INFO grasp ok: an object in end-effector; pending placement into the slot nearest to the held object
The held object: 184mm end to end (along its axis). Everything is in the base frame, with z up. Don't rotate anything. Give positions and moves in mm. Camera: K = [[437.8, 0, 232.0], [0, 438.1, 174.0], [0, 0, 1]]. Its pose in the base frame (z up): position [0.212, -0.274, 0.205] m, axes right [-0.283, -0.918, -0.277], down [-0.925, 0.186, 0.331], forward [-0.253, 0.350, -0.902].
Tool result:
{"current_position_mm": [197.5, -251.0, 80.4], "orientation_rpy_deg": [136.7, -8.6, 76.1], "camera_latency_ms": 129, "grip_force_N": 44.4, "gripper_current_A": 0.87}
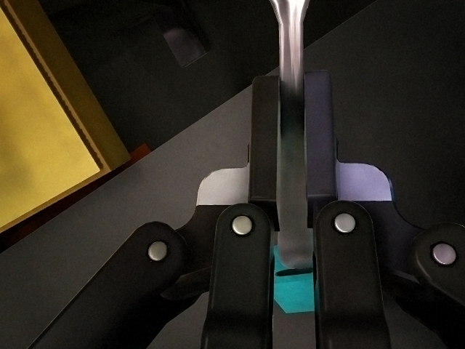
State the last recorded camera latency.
129 ms
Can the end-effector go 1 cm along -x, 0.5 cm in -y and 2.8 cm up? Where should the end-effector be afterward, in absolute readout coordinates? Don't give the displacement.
[187.5, -256.0, 108.4]
